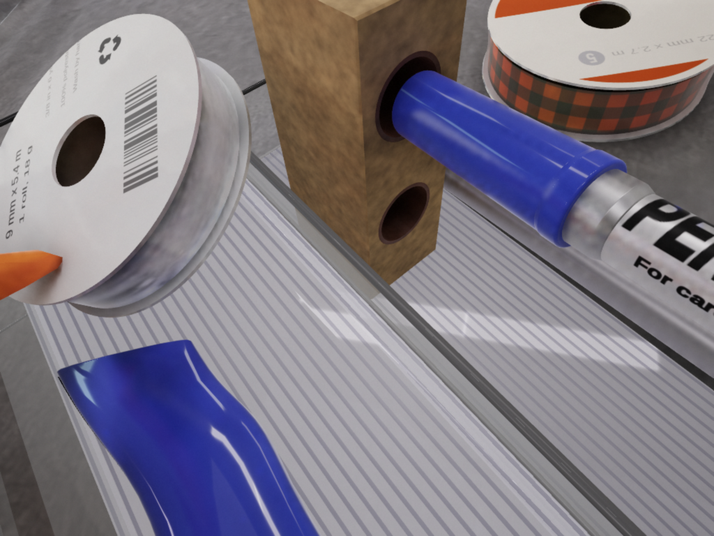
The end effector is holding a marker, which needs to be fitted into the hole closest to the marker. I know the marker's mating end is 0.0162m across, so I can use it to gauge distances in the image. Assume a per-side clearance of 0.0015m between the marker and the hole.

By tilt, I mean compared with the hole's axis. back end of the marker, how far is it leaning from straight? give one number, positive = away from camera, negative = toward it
-9.2°
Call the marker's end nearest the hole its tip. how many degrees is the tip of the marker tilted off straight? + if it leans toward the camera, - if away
-9.2°
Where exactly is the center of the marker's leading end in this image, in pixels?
(417, 104)
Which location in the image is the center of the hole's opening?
(409, 99)
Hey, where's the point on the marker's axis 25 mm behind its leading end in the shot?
(496, 151)
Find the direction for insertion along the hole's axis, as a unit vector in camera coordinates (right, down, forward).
[-0.66, -0.58, 0.48]
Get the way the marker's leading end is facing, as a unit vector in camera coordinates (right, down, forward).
[-0.55, -0.58, 0.60]
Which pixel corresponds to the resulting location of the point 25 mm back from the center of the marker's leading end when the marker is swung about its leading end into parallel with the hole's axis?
(505, 154)
